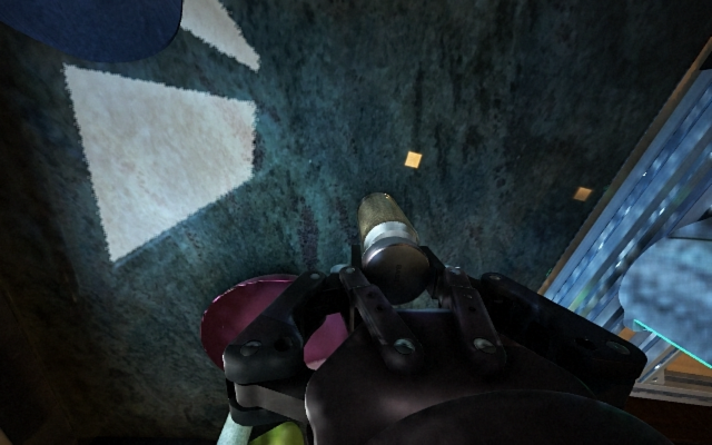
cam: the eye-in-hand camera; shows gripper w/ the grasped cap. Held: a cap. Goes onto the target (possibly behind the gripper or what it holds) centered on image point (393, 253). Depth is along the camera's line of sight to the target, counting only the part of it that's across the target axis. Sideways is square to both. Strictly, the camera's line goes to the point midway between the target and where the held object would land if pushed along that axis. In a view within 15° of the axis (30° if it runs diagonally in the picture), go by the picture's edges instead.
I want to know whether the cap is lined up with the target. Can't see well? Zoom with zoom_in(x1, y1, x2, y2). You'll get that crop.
zoom_in(320, 200, 440, 320)
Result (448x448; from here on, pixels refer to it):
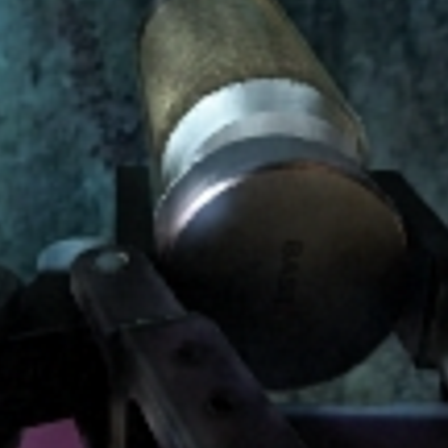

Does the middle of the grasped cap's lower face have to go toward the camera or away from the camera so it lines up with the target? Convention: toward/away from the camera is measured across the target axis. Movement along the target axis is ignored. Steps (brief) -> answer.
Leading end at [266, 246], target at [272, 199]
Gap along the axis ≈ 8.5 mm
Pushed straight on, it lands at [258, 220]
Its miss has a component of 16.2 px away from the camera
Scale that way ≈ 4.37 px/mm
Offset = 16.2 / 4.37 = 3.7 mm
So: toward

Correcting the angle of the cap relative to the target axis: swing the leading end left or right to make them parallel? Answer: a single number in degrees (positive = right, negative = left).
3
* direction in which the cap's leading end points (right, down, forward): [-0.07, -0.30, 0.95]
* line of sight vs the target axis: 34°
